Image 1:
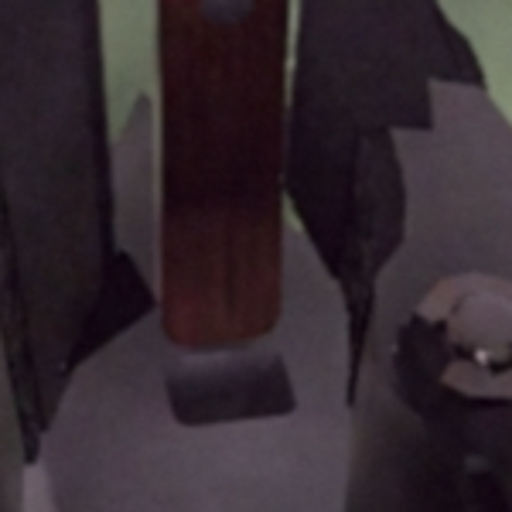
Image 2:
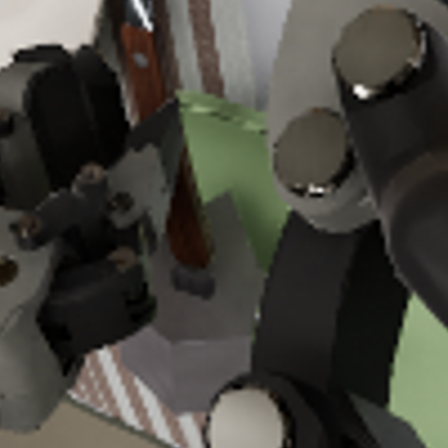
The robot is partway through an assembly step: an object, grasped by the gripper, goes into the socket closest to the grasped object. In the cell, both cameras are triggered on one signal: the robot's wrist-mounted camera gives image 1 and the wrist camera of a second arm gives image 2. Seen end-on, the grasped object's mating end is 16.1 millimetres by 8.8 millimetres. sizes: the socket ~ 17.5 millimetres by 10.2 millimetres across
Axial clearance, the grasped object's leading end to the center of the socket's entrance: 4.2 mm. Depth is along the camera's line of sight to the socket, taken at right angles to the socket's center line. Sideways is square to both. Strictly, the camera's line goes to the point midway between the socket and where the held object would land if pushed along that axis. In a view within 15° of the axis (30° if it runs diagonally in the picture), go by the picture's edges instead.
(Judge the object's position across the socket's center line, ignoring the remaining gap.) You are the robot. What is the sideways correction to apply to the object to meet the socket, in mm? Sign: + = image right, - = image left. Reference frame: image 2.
-2 mm
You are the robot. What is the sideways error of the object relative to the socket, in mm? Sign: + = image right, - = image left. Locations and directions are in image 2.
+2 mm
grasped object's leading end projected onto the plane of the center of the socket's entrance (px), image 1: [210, 337]
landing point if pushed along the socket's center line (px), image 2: [196, 268]
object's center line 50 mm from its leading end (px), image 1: [219, 58]
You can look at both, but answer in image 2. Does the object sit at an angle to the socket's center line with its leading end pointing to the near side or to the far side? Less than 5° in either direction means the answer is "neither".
near side
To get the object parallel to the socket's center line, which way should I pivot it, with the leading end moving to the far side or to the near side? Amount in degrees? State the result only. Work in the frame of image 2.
far side, 8°
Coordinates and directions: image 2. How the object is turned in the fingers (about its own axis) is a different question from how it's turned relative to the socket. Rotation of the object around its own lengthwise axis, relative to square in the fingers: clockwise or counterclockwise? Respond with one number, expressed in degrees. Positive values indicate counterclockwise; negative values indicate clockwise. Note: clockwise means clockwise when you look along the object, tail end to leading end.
9
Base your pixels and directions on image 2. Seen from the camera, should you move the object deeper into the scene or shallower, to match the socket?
Shallower
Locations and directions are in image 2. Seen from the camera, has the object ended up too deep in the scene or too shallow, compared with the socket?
Too deep
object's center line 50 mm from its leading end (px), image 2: [168, 149]
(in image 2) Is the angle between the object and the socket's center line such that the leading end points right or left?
right
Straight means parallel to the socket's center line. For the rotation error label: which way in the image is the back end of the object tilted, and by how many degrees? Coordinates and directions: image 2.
Left, 11°
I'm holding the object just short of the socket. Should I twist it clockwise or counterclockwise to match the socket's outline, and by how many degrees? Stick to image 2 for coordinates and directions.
Counterclockwise, 7 degrees.
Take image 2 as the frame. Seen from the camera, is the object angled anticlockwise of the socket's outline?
No
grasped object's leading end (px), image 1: [218, 320]
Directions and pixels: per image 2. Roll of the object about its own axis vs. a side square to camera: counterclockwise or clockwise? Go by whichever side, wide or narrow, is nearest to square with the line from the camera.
clockwise
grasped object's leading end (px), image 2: [196, 260]
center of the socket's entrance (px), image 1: [229, 386]
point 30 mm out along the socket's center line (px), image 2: [190, 227]
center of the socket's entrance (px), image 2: [192, 283]
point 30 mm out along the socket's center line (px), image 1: [292, 257]
